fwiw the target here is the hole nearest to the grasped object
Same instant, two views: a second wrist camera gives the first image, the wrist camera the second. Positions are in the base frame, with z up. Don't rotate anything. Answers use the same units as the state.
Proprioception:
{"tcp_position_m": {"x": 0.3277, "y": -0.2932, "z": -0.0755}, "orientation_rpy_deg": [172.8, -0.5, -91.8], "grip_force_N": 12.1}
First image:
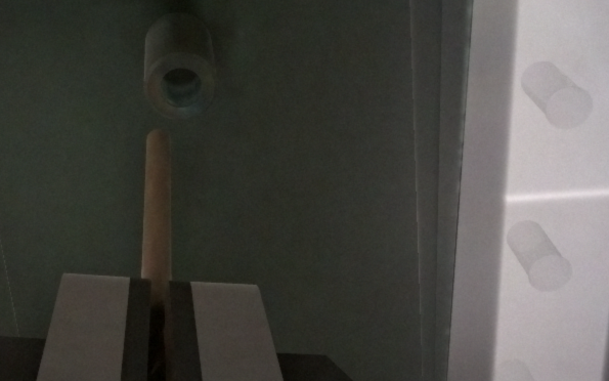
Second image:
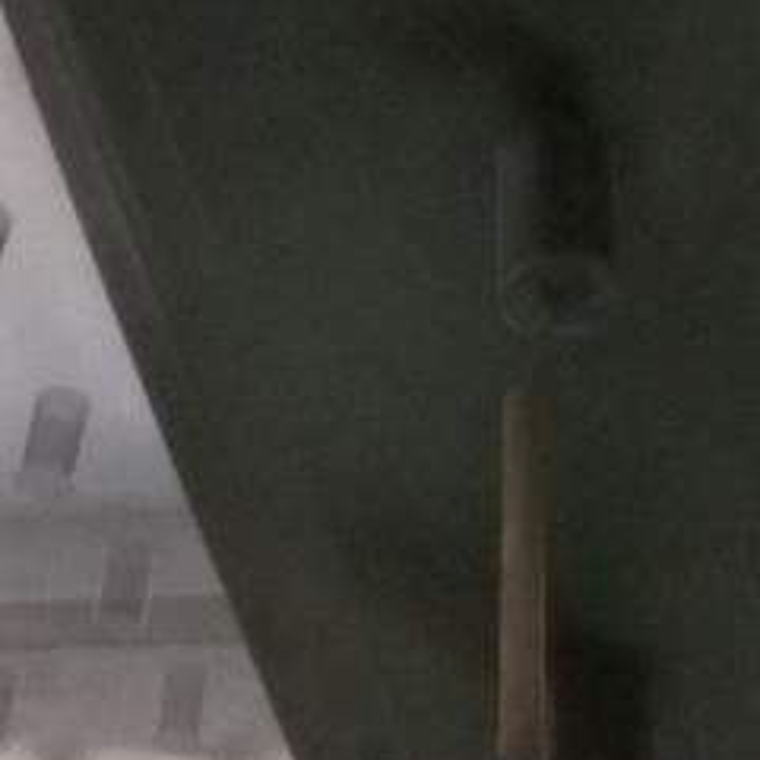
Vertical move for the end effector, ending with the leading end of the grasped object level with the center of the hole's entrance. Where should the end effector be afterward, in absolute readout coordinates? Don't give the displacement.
{"x": 0.3277, "y": -0.2932, "z": -0.0798}

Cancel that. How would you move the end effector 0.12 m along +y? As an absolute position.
{"x": 0.3277, "y": -0.1732, "z": -0.0755}
